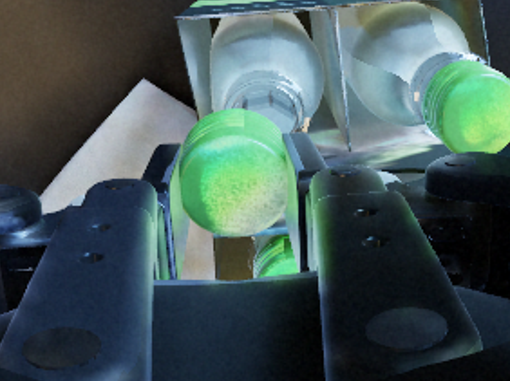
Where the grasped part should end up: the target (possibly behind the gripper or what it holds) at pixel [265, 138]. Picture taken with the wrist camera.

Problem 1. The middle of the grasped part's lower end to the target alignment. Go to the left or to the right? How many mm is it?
right, 7.4 mm
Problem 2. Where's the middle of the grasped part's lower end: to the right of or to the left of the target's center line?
left
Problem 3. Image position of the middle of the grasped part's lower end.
(235, 158)
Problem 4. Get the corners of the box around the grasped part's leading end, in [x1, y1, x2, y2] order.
[181, 108, 289, 204]
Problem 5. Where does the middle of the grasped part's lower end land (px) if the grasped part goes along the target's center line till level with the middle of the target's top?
(237, 138)
